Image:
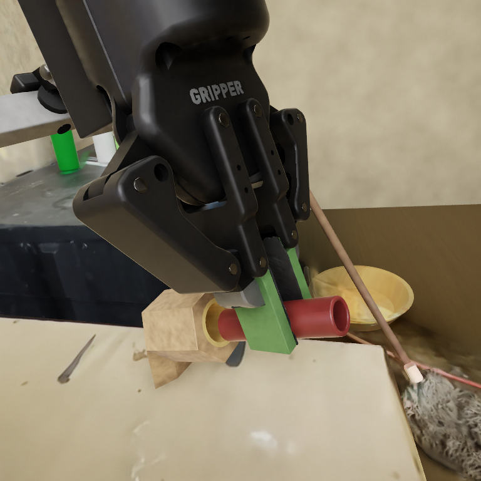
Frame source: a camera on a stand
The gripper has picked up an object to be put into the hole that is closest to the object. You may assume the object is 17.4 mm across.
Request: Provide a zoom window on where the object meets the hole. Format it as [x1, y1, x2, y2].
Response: [190, 250, 380, 440]
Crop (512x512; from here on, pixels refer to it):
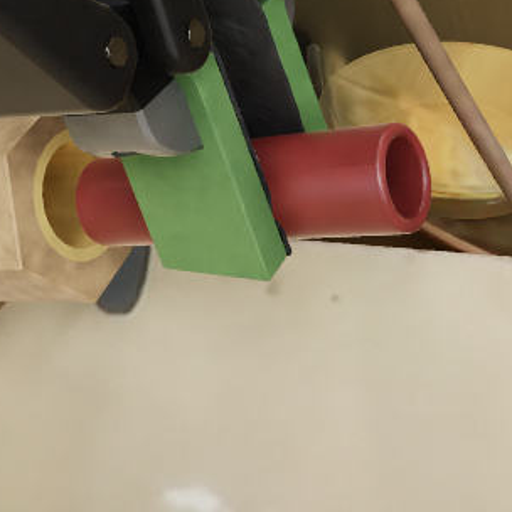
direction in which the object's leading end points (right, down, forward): [-0.75, 0.19, 0.63]
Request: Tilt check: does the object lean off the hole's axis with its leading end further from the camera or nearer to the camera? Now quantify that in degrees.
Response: 0°
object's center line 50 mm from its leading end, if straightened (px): [322, 187]
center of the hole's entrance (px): [81, 193]
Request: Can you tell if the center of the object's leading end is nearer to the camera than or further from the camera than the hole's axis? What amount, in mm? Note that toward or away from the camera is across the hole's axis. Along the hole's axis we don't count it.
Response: further, 0.5 mm
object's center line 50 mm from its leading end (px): [321, 183]
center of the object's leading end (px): [104, 201]
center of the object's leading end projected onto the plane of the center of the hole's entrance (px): [83, 202]
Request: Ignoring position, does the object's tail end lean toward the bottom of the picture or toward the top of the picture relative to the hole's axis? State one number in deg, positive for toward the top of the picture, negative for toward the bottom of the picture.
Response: 1
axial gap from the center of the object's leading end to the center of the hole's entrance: 5.7 mm
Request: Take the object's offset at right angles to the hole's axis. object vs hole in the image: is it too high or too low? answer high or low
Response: low
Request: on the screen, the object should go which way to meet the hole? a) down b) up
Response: b
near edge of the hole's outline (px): [42, 195]
